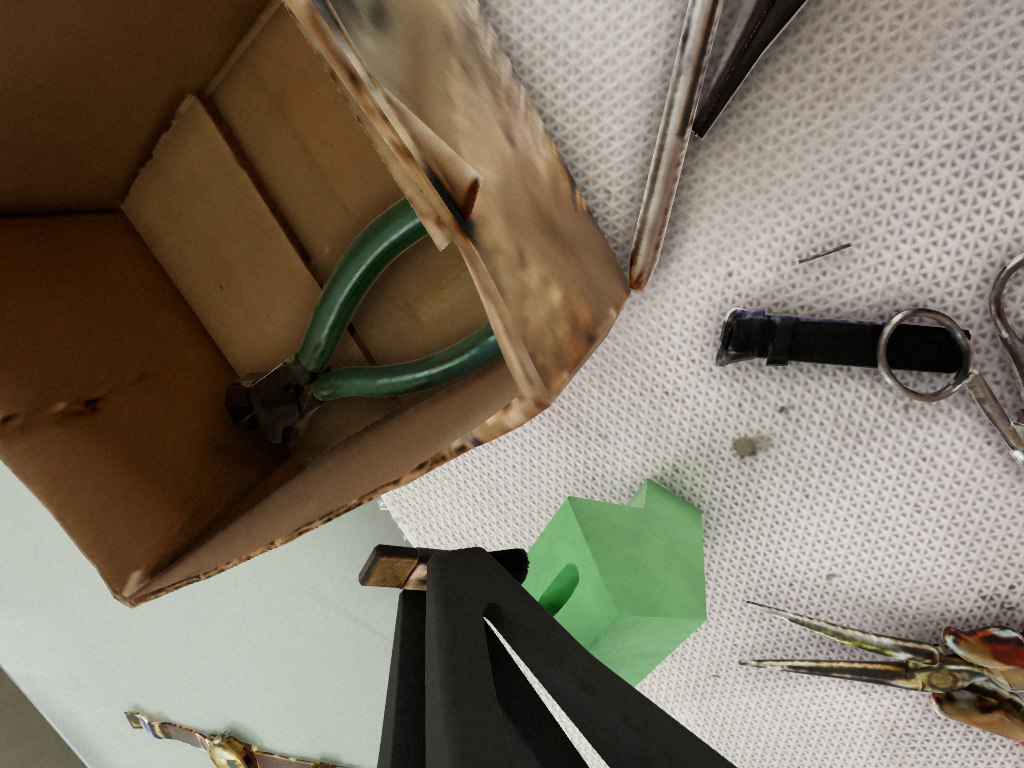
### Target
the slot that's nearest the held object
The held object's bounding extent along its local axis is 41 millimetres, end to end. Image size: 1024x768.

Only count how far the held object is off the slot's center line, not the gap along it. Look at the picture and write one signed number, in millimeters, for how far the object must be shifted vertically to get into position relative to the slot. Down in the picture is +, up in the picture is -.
+3 mm
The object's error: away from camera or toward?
Toward the camera.
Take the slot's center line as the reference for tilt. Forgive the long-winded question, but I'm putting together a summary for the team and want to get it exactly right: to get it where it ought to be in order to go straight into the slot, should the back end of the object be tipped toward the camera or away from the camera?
Away
